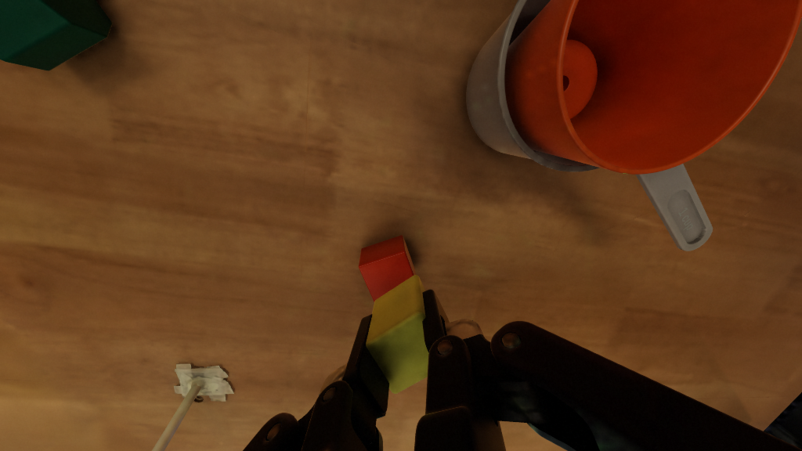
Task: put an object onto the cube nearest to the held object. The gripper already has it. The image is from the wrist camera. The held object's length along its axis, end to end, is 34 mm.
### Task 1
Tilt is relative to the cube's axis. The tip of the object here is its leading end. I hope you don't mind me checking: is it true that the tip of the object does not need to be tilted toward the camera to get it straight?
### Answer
No

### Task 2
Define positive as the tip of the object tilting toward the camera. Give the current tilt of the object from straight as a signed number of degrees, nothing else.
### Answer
-6

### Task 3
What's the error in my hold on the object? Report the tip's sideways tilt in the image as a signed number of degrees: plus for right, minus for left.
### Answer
5°

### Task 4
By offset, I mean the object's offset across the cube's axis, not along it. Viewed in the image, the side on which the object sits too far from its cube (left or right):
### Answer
Right
